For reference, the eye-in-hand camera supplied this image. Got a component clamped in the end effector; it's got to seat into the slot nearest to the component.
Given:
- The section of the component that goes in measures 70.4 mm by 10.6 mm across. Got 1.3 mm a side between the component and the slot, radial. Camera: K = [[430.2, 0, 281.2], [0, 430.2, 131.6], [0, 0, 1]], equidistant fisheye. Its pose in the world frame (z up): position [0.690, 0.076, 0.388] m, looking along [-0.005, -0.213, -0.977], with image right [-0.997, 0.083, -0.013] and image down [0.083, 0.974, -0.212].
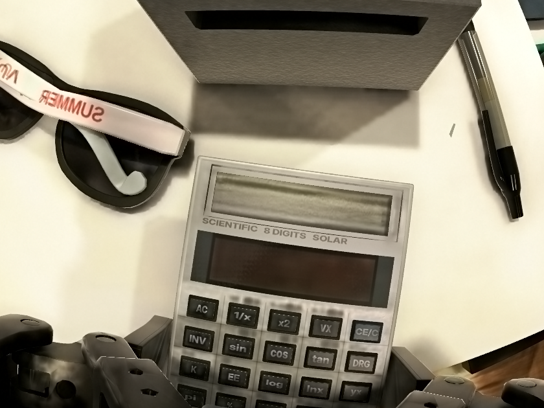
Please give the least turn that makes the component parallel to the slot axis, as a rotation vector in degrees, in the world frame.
[-1, 0, 5]
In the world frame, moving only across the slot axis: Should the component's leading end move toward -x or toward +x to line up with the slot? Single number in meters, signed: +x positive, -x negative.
0.002
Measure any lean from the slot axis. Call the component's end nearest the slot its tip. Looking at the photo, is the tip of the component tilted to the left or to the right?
To the right.
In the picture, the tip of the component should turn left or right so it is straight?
left
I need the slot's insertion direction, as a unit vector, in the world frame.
[-0.13, -0.99, 0.00]
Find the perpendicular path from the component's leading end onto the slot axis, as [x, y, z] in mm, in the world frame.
[2.5, -0.3, 21.9]
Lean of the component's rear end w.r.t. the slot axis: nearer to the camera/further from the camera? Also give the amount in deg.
nearer, 1 degree
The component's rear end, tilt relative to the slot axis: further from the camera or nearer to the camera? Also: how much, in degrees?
nearer, 1 degree
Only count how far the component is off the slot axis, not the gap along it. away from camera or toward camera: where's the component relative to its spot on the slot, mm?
away from camera, 22 mm
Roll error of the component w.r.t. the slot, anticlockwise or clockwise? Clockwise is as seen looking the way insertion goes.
clockwise
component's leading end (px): [305, 172]
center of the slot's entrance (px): [305, 21]
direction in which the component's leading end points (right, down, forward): [0.14, -0.97, 0.22]
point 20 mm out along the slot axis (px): [303, 83]
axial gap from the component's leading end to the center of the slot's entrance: 0.043 m
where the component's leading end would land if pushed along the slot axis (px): [310, 49]
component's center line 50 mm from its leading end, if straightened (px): [297, 324]
